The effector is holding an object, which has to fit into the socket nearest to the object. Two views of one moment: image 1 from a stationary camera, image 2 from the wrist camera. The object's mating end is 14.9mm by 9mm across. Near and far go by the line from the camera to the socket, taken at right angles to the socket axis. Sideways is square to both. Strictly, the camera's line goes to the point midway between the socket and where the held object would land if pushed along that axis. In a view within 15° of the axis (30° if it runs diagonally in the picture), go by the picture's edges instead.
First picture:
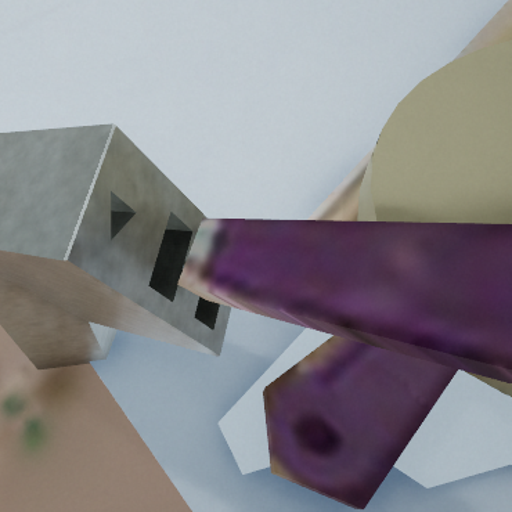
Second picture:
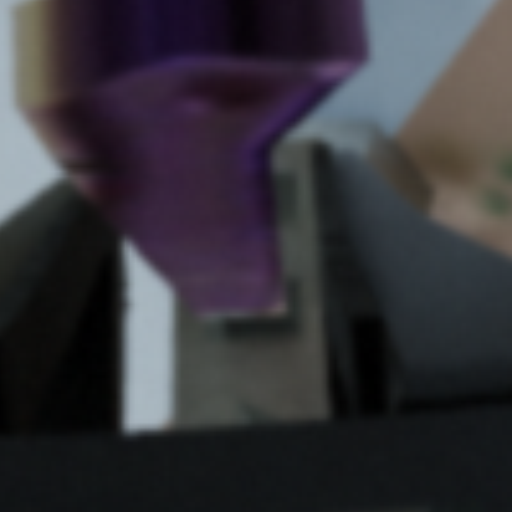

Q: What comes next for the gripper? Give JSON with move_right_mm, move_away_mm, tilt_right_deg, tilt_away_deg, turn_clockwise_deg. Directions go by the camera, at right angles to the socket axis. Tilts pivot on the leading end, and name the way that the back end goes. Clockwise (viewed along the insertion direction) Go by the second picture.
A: {"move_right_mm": 0.3, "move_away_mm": -1.5, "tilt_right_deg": 0, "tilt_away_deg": 13, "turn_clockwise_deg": 2}
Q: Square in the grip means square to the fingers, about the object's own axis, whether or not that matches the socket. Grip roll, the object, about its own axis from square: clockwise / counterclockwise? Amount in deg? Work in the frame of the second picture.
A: counterclockwise, 1°
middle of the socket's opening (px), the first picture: (172, 257)
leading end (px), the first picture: (203, 259)
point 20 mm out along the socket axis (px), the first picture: (271, 270)
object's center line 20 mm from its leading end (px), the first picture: (298, 273)
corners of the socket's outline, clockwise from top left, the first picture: (170, 210), (192, 231), (173, 302), (148, 285)
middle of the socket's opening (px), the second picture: (252, 309)
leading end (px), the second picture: (241, 289)
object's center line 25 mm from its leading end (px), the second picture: (228, 260)
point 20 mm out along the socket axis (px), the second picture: (231, 264)
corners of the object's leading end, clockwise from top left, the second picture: (196, 265), (281, 258), (285, 313), (200, 320)
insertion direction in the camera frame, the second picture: [0.21, 0.58, 0.79]
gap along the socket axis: 6.0 mm
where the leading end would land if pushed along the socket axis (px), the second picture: (247, 302)
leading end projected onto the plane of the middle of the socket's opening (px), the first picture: (176, 255)
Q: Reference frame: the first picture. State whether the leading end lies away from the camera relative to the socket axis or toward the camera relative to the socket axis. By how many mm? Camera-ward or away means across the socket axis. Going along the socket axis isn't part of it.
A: away, 1.5 mm
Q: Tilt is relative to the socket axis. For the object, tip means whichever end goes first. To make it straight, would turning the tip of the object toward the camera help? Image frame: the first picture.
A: Yes
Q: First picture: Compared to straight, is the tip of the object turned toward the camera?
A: No
